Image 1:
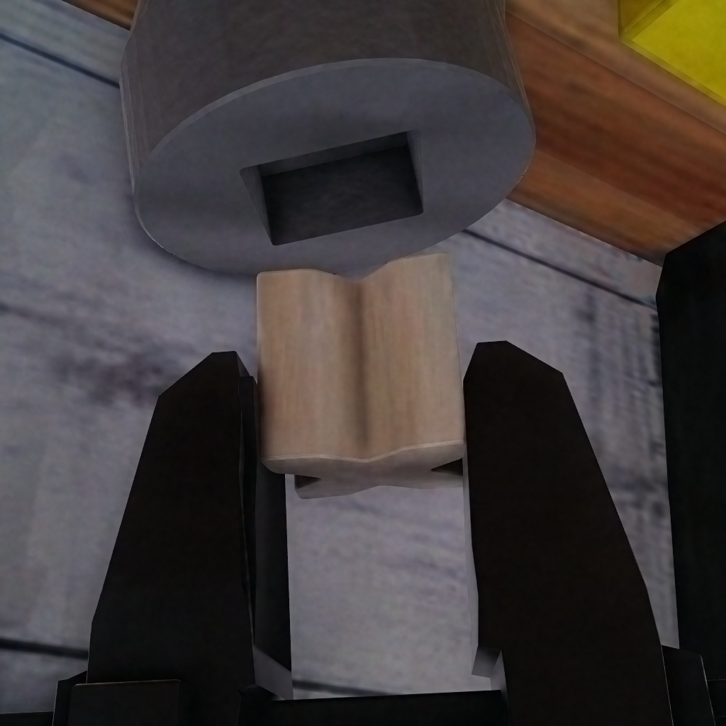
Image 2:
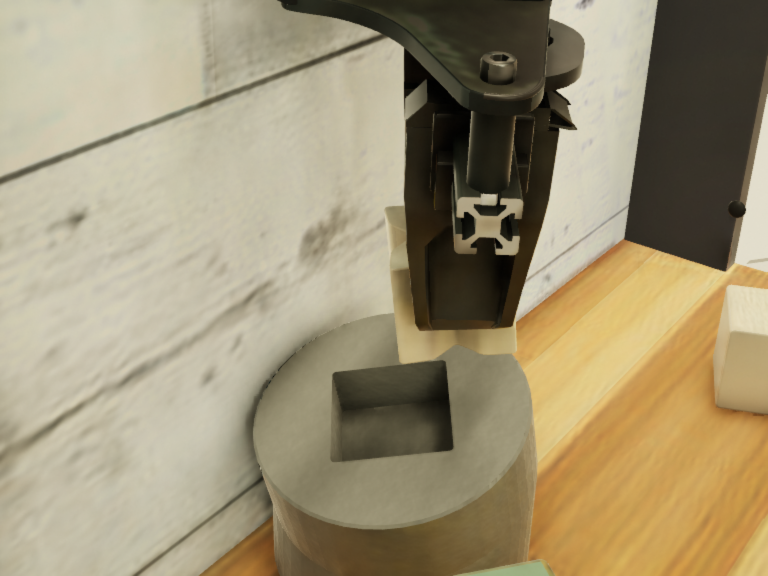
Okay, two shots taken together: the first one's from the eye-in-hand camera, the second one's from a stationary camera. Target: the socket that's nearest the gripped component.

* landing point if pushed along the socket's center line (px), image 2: (465, 404)
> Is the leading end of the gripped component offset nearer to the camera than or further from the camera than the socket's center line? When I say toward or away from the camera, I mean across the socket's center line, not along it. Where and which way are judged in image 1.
nearer
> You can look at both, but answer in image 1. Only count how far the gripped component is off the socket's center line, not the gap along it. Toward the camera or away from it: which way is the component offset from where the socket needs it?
Toward
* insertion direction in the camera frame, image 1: [-0.19, -0.94, 0.30]
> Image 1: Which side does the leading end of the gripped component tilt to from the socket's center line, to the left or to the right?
right
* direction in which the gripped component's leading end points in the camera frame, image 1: [-0.05, -0.94, 0.34]
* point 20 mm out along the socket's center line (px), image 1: (361, 303)
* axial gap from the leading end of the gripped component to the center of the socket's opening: 27 mm
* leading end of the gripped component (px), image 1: (364, 300)
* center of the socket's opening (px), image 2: (390, 409)
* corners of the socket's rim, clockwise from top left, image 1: (237, 168), (420, 128), (424, 214), (273, 246)
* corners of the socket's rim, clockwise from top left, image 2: (332, 372), (447, 359), (453, 450), (329, 463)
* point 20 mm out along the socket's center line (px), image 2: (377, 351)
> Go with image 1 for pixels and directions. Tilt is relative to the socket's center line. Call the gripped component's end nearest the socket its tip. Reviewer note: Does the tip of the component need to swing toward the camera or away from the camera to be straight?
The tip needs to swing 3.2° toward the camera.
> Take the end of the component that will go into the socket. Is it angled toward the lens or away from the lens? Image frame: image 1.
Away from the lens
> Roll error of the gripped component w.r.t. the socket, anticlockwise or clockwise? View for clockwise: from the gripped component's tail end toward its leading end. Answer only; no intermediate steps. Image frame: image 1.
anticlockwise
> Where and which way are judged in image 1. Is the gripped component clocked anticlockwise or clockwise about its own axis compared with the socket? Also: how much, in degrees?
anticlockwise, 2.6°
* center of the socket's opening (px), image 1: (339, 193)
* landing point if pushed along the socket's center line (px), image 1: (330, 134)
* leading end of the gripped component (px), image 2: (453, 324)
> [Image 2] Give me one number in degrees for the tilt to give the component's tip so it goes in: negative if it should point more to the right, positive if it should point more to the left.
-4.1°
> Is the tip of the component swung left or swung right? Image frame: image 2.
It's swung left.
